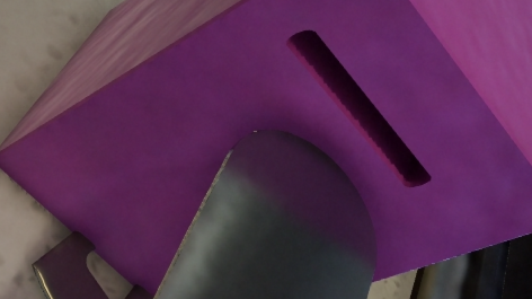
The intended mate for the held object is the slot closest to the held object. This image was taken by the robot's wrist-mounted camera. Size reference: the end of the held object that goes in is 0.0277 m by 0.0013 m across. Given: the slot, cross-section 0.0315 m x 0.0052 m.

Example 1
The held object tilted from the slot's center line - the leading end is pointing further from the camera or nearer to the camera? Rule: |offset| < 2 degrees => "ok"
ok

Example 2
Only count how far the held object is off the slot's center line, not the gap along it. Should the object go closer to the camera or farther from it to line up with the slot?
Closer

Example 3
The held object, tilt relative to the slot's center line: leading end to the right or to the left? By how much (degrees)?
2 degrees right

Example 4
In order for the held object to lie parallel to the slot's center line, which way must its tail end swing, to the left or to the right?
Right

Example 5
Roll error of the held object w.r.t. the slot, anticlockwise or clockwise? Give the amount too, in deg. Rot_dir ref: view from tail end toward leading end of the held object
9 degrees anticlockwise

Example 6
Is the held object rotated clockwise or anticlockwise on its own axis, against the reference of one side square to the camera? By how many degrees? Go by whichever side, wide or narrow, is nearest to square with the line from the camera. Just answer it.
27 degrees clockwise

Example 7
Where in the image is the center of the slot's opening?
(361, 113)

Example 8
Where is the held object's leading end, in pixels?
(326, 158)

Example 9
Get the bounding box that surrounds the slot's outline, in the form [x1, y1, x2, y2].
[286, 32, 431, 185]

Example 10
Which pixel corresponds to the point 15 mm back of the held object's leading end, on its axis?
(297, 232)

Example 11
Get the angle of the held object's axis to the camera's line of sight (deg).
45

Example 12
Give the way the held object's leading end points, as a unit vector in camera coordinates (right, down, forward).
[0.28, -0.64, 0.72]

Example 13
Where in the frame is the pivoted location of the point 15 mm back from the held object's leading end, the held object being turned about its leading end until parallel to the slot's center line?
(301, 232)

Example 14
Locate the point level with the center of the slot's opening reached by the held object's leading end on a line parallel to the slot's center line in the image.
(334, 137)

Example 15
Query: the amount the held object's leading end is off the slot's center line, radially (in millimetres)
6.7
